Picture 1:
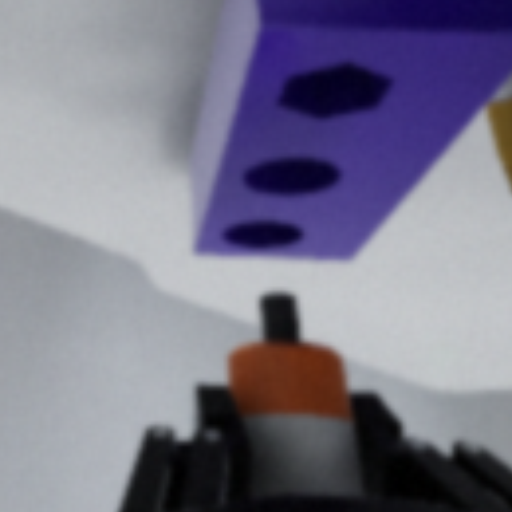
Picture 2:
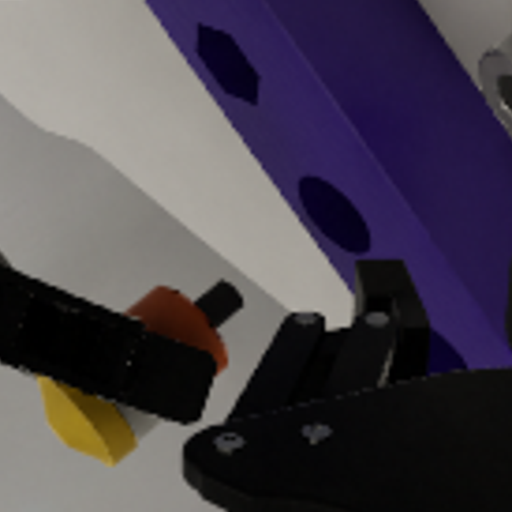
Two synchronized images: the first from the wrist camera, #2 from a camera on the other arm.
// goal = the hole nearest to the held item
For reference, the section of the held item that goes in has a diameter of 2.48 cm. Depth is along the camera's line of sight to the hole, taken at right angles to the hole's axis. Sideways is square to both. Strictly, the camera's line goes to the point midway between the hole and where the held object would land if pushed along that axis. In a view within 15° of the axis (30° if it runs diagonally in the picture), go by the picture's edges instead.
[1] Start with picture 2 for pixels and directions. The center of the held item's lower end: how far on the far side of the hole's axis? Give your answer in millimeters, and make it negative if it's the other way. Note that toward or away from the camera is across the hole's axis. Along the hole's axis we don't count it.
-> 6.8
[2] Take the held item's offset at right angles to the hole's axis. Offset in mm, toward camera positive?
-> -6.8 mm
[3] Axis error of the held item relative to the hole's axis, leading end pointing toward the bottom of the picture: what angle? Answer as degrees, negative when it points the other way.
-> 0
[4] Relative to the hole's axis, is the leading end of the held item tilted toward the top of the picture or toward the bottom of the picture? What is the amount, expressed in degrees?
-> 0°
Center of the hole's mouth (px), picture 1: (291, 177)
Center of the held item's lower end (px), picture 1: (277, 296)
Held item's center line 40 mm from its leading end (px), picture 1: (297, 484)
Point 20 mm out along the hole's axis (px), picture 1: (300, 250)
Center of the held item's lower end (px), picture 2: (232, 292)
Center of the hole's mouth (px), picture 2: (333, 215)
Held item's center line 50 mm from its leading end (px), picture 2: (79, 416)
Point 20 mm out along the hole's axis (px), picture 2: (279, 264)
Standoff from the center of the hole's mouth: 31.8 mm
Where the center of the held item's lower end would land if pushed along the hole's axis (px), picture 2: (320, 216)
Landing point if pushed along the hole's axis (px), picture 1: (265, 176)
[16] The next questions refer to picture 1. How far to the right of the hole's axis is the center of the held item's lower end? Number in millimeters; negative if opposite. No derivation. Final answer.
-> -6.9
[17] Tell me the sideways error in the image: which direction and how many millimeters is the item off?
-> Left, 6.9 mm
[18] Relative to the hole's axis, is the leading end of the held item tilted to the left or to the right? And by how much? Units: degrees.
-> 0°
